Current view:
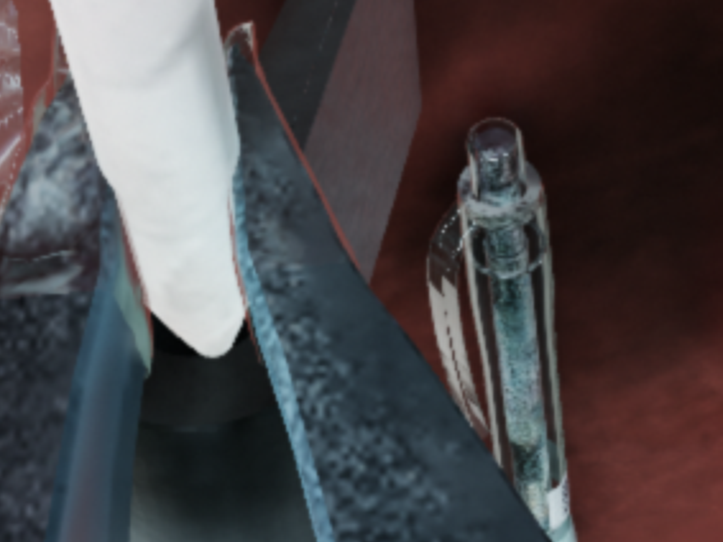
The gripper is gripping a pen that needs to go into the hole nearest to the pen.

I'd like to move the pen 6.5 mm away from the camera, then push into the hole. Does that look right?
Not yet. Tilt the pen's back end 9° away from the camera, pivoting on its leading end. Then make that move, and guide it straight in.
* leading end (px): (212, 337)
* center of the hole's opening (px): (197, 293)
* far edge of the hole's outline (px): (184, 235)
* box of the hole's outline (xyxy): [122, 233, 272, 356]
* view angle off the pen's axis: 28°
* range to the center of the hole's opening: 16.3 cm
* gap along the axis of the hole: 2.4 mm
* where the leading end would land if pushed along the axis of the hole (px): (216, 354)
